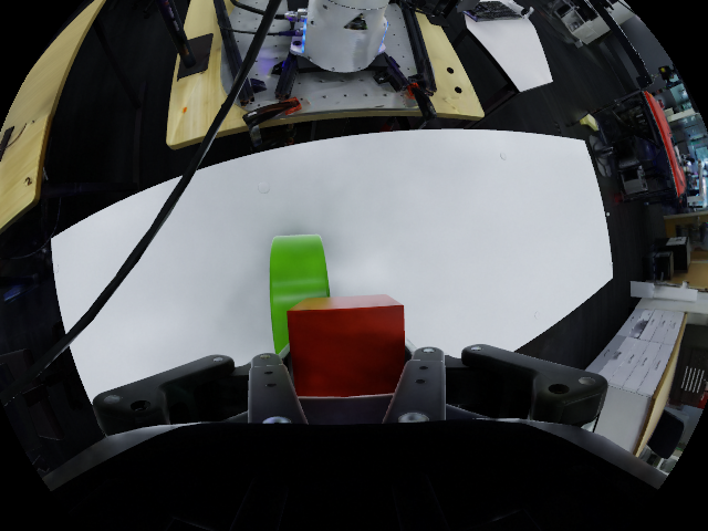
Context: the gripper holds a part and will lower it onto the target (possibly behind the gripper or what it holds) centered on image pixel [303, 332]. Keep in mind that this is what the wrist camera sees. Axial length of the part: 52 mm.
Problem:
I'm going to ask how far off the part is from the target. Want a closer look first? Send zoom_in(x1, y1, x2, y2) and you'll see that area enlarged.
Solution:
zoom_in(250, 200, 460, 410)
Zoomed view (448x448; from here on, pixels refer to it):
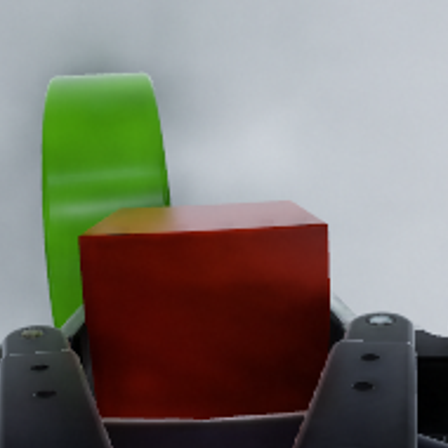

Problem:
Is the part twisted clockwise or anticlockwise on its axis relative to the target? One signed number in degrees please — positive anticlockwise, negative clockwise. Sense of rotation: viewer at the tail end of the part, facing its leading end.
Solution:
-1

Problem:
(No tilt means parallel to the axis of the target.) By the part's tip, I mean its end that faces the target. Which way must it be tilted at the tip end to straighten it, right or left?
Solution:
left

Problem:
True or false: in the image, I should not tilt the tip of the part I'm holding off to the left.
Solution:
False
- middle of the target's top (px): (113, 282)
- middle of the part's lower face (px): (209, 289)
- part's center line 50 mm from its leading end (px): (208, 347)
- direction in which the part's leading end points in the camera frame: [-0.02, 0.02, 1.00]
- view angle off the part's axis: 14°

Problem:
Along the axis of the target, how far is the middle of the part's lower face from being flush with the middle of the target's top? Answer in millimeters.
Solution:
Unclear from nearly end-on: about 0 to 15 mm. A look from the side would help.
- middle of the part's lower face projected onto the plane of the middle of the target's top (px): (202, 280)
